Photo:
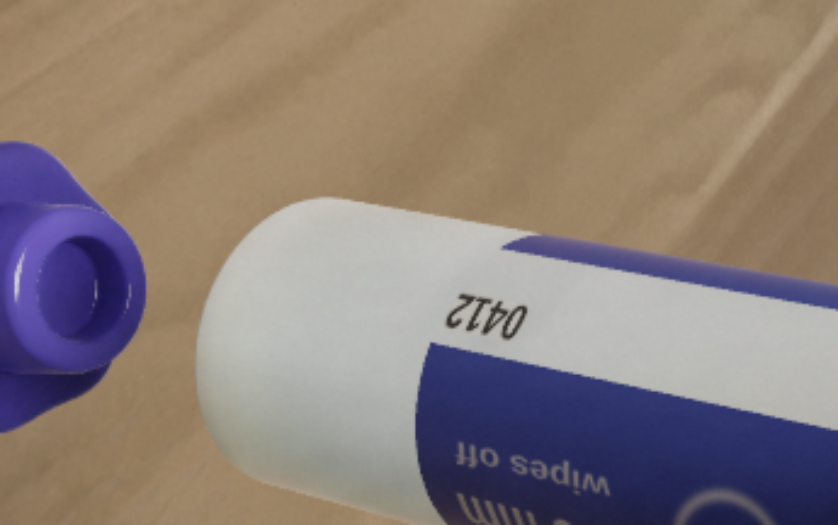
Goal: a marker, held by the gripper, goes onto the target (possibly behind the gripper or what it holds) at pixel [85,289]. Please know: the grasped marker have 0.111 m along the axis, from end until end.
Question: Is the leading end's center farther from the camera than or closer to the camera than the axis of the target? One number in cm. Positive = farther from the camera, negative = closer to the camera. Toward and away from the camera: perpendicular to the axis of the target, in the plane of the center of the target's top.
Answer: -0.03

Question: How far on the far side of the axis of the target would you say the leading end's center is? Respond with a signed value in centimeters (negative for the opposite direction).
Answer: -0.03

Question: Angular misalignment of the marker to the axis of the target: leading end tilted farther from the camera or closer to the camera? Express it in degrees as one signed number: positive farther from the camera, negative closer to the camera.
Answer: 4

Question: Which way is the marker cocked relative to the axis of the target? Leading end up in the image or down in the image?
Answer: up

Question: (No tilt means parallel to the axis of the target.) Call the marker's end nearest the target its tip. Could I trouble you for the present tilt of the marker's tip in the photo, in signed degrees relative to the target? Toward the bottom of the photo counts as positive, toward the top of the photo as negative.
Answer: -8°

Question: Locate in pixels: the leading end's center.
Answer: (312, 341)

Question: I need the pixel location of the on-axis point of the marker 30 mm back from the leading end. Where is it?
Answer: (732, 436)

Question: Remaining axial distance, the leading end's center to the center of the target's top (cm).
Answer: 1.88 cm

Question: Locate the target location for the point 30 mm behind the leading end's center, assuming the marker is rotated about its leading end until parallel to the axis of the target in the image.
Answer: (756, 358)

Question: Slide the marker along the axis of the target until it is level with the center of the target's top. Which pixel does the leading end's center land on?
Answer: (79, 333)
